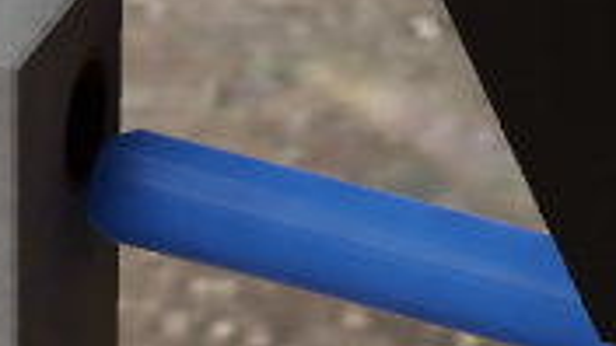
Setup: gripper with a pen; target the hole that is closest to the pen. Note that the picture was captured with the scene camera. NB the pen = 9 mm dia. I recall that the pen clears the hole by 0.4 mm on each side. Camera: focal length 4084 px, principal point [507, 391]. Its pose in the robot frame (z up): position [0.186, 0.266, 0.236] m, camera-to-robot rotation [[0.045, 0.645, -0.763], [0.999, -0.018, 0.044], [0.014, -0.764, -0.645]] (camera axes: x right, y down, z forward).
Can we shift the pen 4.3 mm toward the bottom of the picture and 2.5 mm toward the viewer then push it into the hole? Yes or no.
No. That move goes the wrong way. Tilt the pen's rear end 5° toward the top of the picture and 3° toward the viewer, pivoting on its leading end. Move the pen 4.3 mm toward the top of the picture and 2.5 mm toward the viewer. Then guide it straight in.
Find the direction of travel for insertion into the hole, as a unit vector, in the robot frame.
[-0.28, -0.96, 0.00]
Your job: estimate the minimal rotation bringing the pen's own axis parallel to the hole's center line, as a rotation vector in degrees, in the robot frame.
[6, -2, 1]
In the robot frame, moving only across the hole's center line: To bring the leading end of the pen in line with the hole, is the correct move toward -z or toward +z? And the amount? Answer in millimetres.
+z, 4.9 mm
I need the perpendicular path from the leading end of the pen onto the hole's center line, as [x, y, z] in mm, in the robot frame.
[-0.6, 0.2, 4.9]
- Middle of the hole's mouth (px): [85, 120]
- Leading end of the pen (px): [101, 178]
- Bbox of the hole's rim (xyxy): [65, 58, 105, 183]
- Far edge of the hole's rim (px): [103, 123]
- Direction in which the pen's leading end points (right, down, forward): [-0.96, -0.25, 0.11]
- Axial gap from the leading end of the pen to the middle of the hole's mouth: 1.3 mm
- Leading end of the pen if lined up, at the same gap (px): [101, 123]
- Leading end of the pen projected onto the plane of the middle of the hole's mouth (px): [86, 176]
